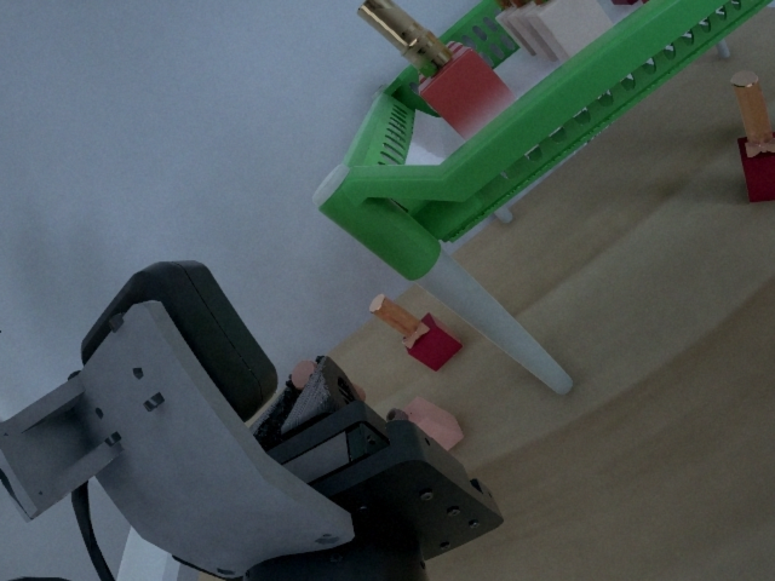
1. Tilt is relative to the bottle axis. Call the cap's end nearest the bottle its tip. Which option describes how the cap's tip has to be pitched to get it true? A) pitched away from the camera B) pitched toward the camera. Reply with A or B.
B

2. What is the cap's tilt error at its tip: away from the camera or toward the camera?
The tip is off by 24° away from the camera.

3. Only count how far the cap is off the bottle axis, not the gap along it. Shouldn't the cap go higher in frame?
Yes

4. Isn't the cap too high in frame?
No
